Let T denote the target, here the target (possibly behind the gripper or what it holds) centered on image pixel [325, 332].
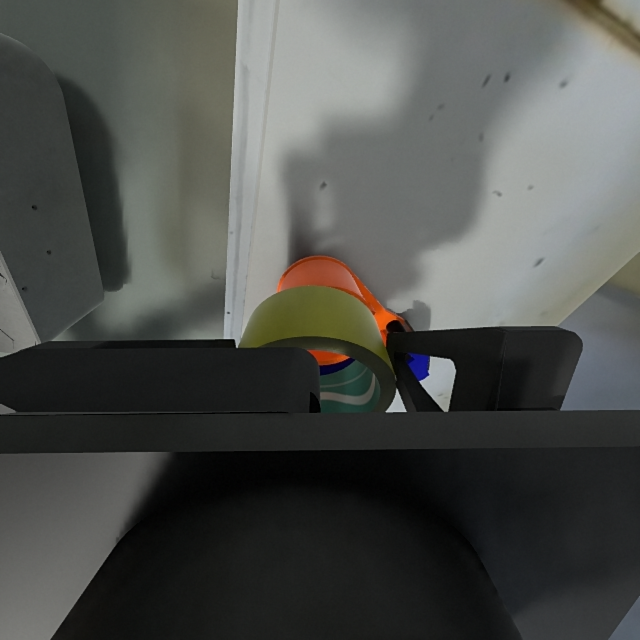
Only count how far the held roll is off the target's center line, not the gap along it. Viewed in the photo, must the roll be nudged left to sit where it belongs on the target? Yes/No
No
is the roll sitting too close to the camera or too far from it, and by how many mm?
too far from the camera, 1.7 mm
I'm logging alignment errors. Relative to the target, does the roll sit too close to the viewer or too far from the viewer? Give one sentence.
It sits too far from the viewer.
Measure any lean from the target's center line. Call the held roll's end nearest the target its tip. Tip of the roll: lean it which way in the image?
Left
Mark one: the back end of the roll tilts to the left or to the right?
left
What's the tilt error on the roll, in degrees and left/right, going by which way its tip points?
5° right
